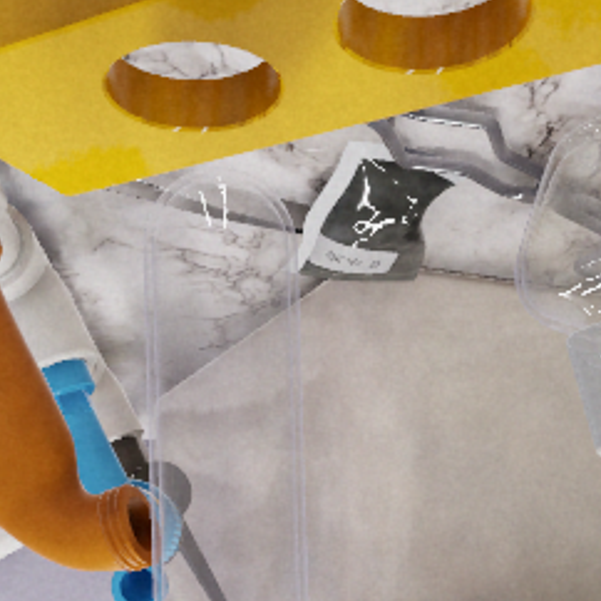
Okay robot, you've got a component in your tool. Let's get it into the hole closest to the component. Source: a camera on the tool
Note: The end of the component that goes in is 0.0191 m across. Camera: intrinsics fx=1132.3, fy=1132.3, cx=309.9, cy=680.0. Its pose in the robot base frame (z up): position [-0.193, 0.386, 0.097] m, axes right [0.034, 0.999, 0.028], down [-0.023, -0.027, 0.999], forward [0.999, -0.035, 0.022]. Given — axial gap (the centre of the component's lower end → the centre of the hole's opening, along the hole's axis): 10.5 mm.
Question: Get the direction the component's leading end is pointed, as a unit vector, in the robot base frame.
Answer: [0.01, 0.00, -1.00]

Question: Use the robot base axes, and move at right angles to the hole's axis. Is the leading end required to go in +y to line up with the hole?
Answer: no

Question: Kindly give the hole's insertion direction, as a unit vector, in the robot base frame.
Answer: [0.00, 0.00, -1.00]
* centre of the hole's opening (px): (194, 90)
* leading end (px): (218, 174)
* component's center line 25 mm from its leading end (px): (224, 371)
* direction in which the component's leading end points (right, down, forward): [-0.03, -1.00, -0.01]
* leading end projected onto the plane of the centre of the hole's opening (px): (216, 90)
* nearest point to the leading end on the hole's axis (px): (196, 173)
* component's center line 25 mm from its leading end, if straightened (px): (224, 372)
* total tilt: 1°
